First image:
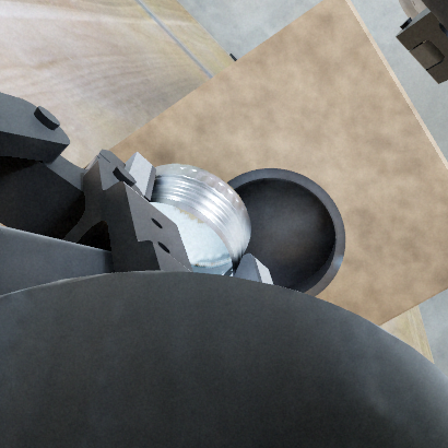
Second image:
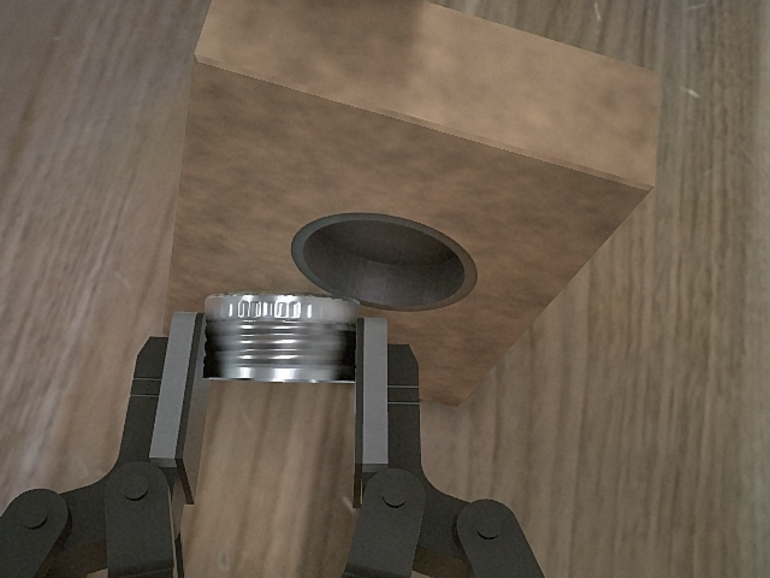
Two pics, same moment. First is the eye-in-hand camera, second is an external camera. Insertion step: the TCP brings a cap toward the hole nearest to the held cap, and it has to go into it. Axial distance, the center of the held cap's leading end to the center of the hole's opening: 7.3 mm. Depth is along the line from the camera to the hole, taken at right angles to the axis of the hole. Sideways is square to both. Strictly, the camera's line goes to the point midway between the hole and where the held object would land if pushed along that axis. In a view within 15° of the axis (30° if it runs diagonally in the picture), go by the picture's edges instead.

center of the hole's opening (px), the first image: [271, 240]
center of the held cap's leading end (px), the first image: [190, 216]
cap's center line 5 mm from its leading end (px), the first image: [184, 227]
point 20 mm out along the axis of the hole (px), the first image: [265, 262]
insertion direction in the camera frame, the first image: [0.11, -0.31, 0.95]
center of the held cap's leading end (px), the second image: [283, 298]
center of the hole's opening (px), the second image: [383, 265]
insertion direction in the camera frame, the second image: [0.16, -0.86, 0.48]
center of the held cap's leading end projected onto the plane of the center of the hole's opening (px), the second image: [290, 271]
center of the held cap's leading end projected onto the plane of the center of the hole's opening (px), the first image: [195, 210]
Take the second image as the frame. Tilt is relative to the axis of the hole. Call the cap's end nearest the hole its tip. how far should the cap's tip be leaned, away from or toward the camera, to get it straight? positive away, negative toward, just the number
+22°
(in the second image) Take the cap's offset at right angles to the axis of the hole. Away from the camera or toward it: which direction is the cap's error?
Away from the camera.
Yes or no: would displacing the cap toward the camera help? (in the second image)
Yes
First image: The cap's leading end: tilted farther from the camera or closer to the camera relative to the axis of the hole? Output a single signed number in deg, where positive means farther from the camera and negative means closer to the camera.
-24
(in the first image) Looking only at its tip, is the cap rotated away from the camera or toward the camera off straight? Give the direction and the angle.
Toward the camera, 24°
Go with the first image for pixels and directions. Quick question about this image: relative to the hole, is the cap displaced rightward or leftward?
It's displaced leftward.
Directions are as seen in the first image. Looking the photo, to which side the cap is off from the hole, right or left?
Left
